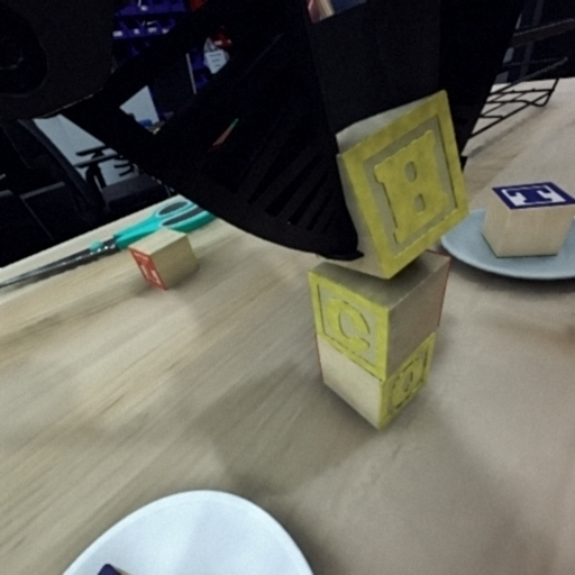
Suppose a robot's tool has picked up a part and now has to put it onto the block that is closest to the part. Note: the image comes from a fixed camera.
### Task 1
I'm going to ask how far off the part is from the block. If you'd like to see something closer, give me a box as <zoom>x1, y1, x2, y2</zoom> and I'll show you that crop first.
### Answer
<zoom>270, 100, 530, 360</zoom>
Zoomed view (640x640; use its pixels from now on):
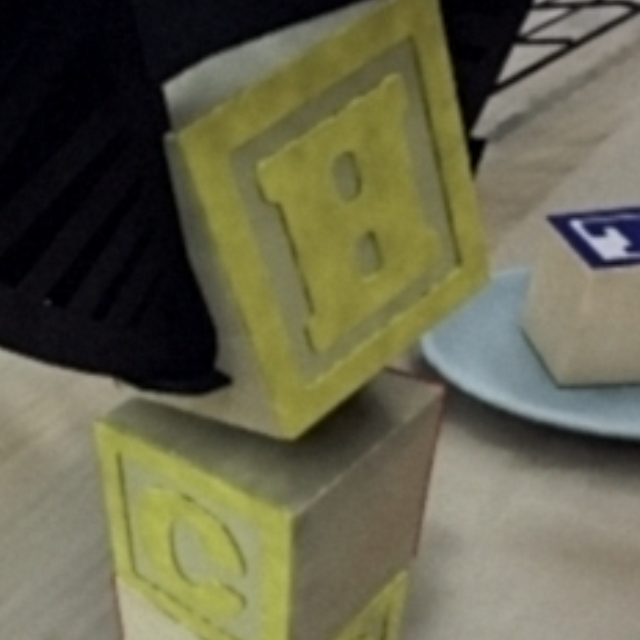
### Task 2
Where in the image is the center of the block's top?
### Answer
(264, 401)
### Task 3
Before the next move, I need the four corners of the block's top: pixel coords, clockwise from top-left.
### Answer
(96, 418), (246, 323), (445, 383), (291, 514)
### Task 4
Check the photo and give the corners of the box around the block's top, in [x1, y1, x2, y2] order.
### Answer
[96, 323, 445, 514]
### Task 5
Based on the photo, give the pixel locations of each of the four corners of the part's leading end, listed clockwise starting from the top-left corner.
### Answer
(118, 391), (279, 275), (492, 280), (290, 443)
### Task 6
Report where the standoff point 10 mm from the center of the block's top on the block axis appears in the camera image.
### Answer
(265, 327)
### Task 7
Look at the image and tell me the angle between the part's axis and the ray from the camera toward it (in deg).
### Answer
65°
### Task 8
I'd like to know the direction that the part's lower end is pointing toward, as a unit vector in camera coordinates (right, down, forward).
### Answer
[0.44, 0.79, 0.44]
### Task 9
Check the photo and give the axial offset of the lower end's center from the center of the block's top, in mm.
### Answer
8.1 mm
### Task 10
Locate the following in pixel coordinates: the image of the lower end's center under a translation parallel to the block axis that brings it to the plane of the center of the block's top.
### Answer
(282, 402)
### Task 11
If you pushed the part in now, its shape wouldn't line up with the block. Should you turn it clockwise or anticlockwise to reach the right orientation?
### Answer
Turn it anticlockwise.
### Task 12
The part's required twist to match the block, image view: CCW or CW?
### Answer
CCW
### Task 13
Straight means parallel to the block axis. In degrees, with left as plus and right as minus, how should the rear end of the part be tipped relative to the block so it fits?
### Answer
-18°
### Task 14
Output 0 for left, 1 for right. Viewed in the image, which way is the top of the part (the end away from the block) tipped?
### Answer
0
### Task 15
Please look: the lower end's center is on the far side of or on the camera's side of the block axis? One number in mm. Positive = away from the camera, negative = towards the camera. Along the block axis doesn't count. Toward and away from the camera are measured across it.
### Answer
-0.2
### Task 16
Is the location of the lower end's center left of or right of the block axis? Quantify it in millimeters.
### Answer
right, 2.0 mm
